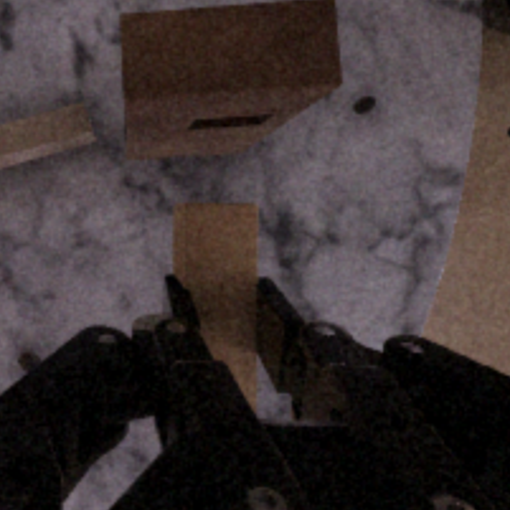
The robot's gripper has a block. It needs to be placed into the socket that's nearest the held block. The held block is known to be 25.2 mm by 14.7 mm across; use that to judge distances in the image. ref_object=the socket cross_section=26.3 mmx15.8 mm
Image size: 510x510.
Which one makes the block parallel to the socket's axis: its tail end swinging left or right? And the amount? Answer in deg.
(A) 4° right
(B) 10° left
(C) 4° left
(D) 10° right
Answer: A

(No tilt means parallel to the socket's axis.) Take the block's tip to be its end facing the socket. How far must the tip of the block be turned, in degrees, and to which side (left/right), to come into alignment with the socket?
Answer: 4 degrees, left

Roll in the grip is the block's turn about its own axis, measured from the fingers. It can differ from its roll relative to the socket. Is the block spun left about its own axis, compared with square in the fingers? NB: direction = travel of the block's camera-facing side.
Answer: No

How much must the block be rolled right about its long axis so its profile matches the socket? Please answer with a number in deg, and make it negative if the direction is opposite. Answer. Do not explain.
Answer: -11
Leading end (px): [214, 204]
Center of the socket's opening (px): [228, 122]
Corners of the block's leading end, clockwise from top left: [173, 203], [186, 202], [258, 204], [239, 205]
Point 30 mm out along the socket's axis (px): [234, 208]
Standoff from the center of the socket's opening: 28.0 mm
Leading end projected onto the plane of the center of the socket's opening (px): [208, 124]
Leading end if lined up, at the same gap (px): [234, 202]
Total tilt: 4°
